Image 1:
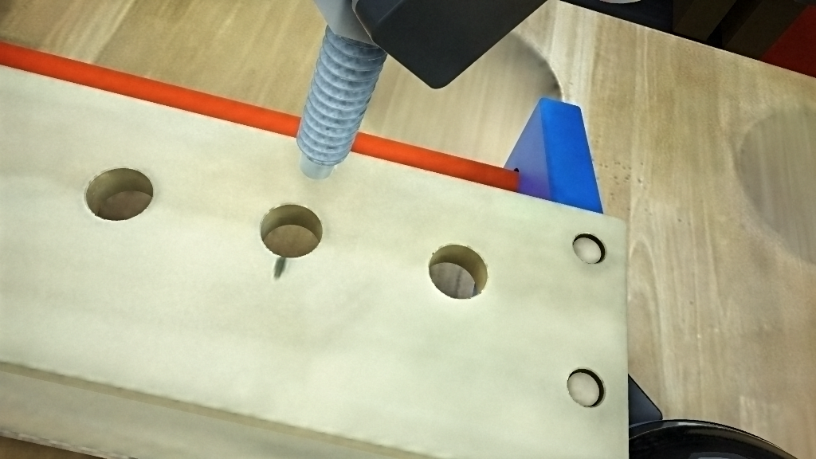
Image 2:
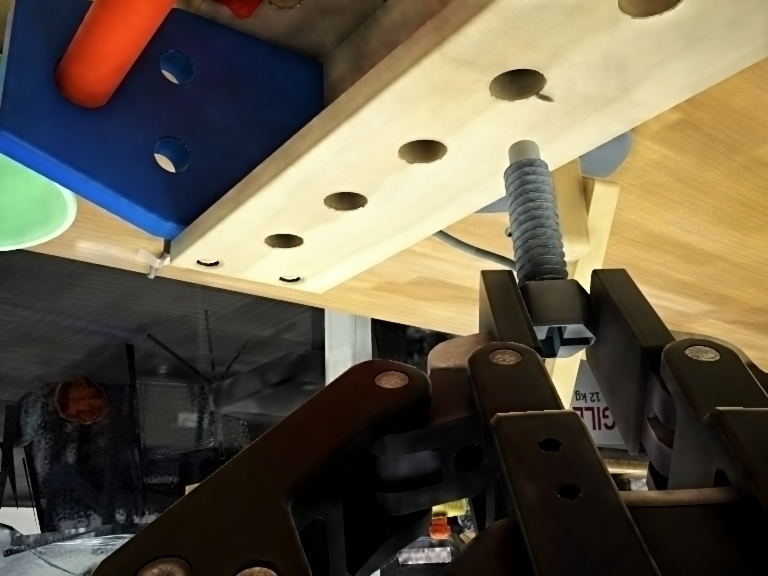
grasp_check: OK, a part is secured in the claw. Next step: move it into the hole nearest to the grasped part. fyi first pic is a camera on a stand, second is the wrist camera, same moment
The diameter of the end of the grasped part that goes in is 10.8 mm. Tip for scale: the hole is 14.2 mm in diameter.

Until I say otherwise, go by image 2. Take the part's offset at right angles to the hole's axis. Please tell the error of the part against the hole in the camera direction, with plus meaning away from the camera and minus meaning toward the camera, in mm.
-5.7 mm

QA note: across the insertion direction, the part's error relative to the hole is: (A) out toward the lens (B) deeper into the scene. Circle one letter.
A

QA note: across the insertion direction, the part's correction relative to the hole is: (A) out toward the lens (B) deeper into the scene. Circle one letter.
B

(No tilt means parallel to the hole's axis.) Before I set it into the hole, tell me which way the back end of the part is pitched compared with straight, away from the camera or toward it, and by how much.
Toward the camera by 10°

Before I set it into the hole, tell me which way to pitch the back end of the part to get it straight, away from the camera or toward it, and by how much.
Away from the camera by 10°

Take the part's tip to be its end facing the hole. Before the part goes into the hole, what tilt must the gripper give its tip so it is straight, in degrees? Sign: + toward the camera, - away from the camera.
+10°

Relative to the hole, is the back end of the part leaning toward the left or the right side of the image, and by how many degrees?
Toward the right side, 2 degrees
